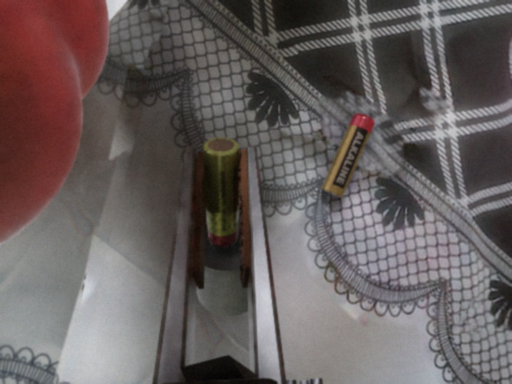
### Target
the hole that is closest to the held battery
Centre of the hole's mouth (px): [227, 242]
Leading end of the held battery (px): [223, 240]
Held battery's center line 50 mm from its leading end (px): [221, 145]
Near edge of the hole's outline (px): [228, 255]
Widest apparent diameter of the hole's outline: 35 px
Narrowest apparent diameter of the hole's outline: 25 px
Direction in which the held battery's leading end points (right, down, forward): [-0.04, 0.80, 0.59]
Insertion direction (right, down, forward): [-0.02, 0.79, 0.61]
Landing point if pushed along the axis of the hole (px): [223, 244]
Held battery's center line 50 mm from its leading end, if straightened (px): [218, 146]
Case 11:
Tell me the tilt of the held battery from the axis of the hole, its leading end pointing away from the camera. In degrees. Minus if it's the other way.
-1
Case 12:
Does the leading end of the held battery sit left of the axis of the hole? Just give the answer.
Yes
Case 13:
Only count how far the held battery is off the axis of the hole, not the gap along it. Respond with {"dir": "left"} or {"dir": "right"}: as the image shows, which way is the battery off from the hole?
{"dir": "left"}
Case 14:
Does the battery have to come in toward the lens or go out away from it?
out
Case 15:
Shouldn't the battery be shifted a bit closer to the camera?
No
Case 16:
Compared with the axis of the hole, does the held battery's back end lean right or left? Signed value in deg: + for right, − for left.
1
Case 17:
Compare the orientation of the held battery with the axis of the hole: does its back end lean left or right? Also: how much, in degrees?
Right, 1°
